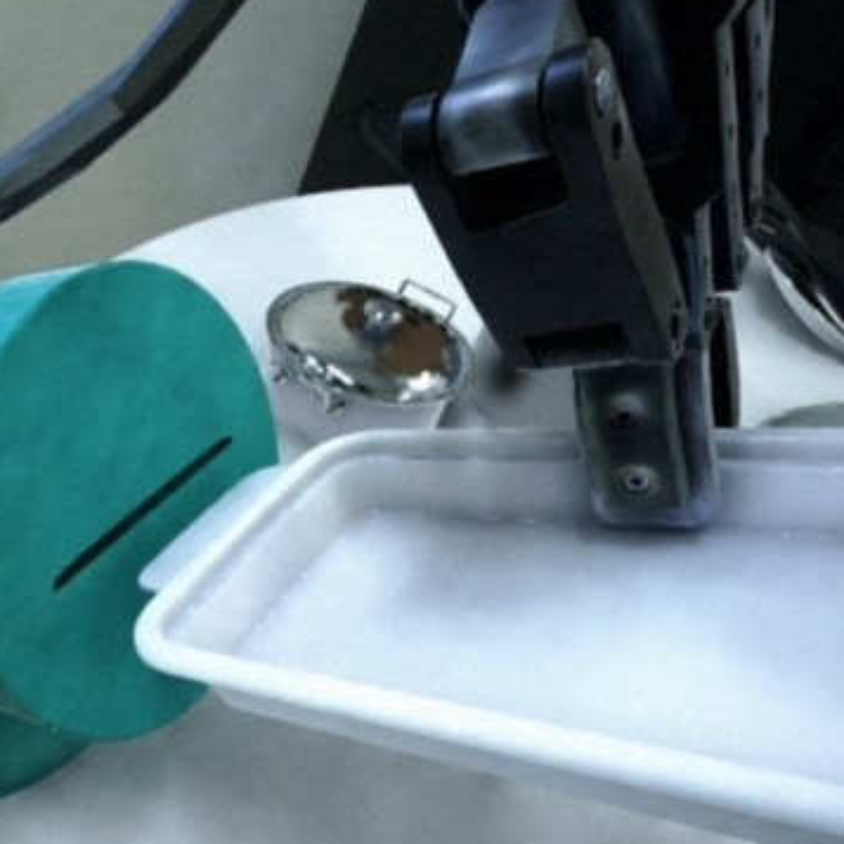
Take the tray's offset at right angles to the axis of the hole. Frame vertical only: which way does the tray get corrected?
Toward the top
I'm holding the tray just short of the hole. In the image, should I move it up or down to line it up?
up
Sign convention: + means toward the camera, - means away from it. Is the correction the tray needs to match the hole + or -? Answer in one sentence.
The correction is +.
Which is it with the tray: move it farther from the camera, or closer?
Move it closer to the camera, 2.6 mm.
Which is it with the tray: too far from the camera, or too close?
Too far from the camera, 2.6 mm.
